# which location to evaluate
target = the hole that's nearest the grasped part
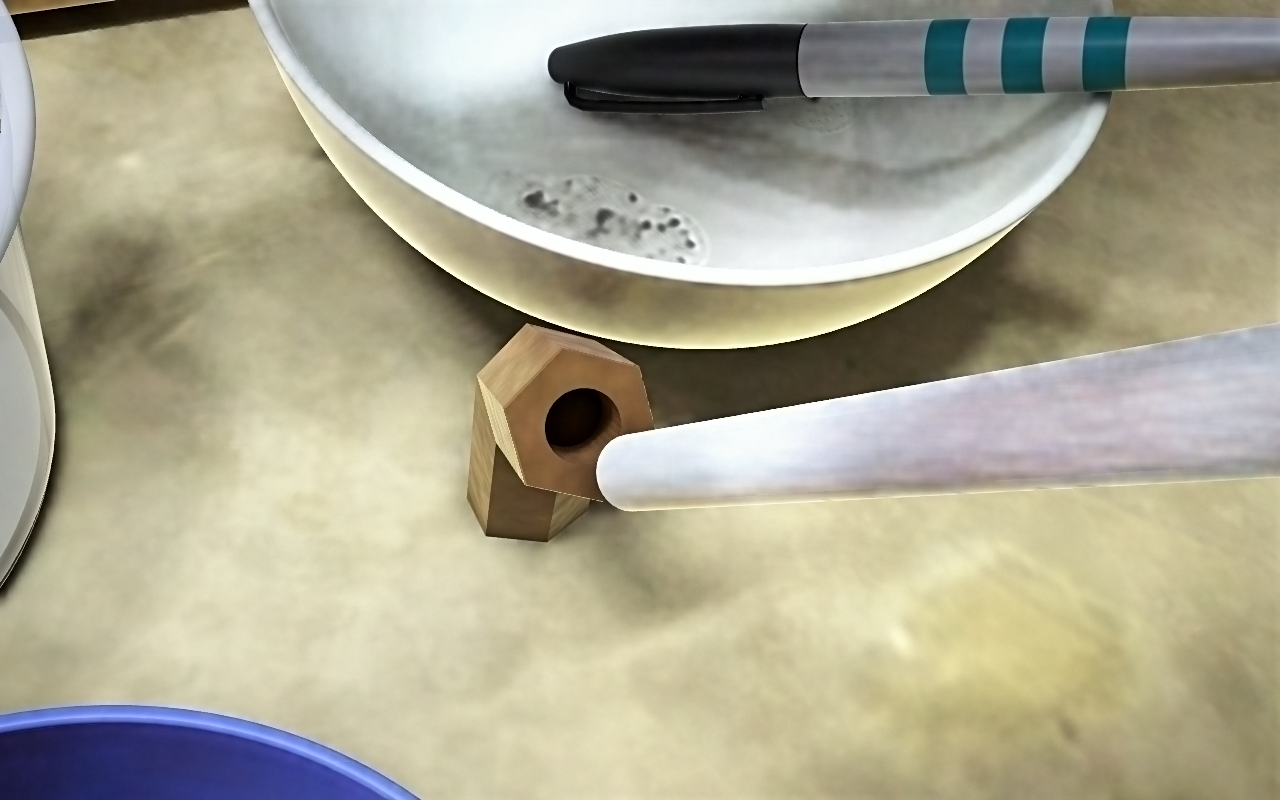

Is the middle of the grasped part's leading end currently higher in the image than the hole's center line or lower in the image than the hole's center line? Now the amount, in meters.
lower, 0.0027 m
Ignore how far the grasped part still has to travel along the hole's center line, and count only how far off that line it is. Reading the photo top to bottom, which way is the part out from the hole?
Toward the bottom
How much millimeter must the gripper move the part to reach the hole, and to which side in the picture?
2.3 mm to the left
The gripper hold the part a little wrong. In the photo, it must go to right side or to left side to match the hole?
Left side
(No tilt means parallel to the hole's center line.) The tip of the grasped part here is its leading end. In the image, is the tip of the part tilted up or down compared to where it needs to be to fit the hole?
down
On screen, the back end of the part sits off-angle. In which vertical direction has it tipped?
Up
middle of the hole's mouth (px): [583, 426]
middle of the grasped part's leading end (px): [629, 473]
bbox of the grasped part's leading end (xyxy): [594, 435, 663, 511]
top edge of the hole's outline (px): [583, 388]
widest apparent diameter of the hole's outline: 78 px
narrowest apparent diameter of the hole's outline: 74 px
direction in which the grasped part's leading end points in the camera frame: [-0.45, 0.10, 0.89]
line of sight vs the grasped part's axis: 26.2°
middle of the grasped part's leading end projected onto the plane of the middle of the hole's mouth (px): [602, 448]
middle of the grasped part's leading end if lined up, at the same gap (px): [608, 449]
